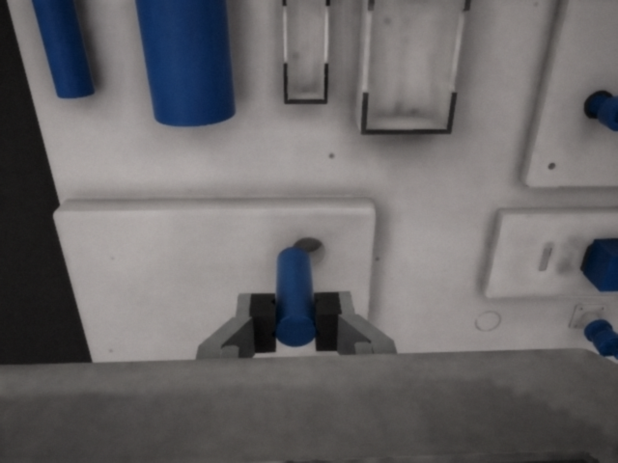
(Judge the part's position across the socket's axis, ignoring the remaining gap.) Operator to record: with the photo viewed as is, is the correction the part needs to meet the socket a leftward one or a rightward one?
Rightward
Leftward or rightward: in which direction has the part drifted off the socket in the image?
Leftward
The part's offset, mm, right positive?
-7.1 mm
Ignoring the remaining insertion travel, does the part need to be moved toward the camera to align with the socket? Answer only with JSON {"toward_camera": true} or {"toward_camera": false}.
{"toward_camera": false}
